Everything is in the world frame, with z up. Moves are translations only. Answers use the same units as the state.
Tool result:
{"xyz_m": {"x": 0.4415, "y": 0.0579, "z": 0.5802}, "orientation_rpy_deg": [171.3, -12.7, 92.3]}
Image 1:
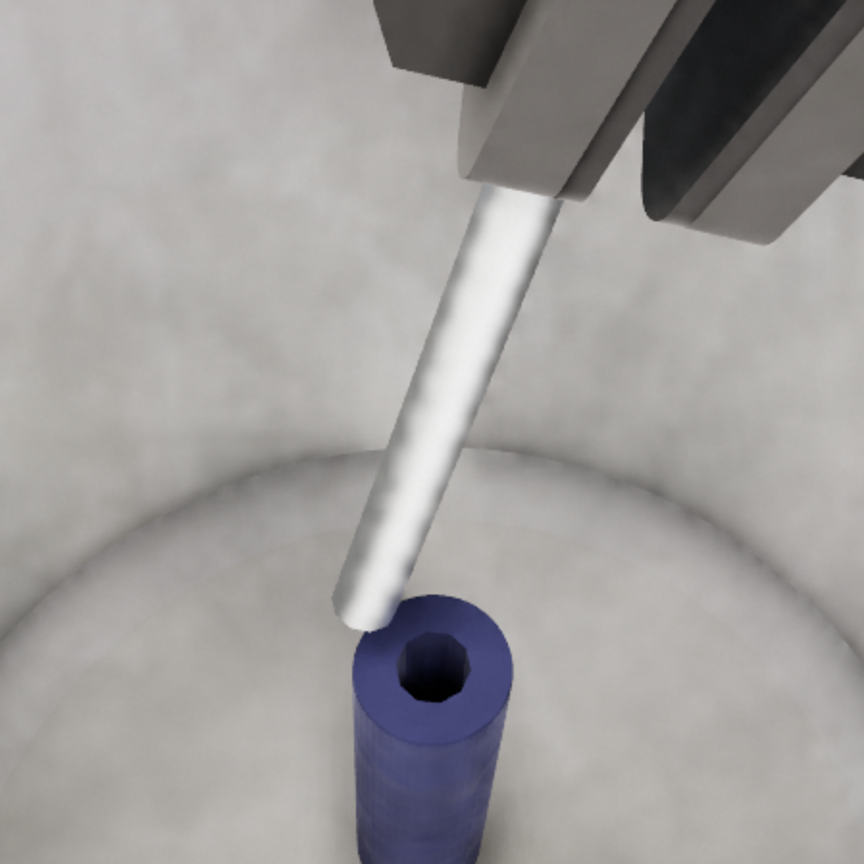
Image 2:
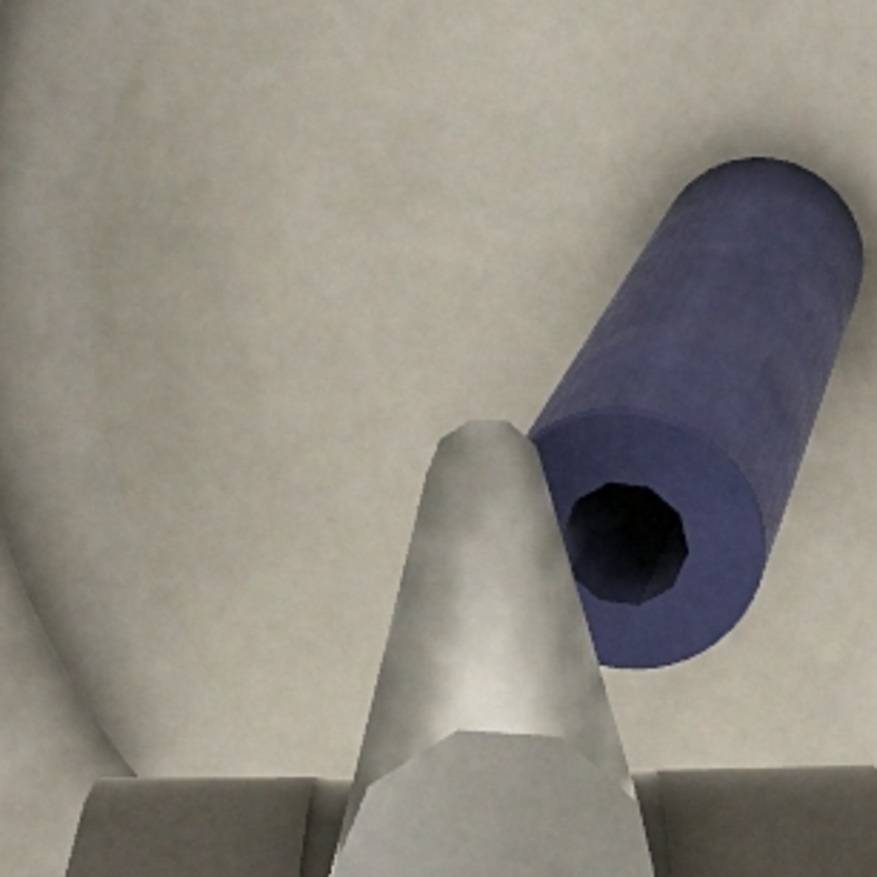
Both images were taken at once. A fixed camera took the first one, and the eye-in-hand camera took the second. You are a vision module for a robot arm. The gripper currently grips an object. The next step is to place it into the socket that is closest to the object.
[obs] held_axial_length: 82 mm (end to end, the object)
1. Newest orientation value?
[171.3, -12.7, 92.3]
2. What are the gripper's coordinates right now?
{"x": 0.4415, "y": 0.0579, "z": 0.5802}
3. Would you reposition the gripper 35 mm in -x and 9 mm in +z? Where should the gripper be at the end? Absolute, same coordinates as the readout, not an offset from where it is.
{"x": 0.4065, "y": 0.0579, "z": 0.5892}
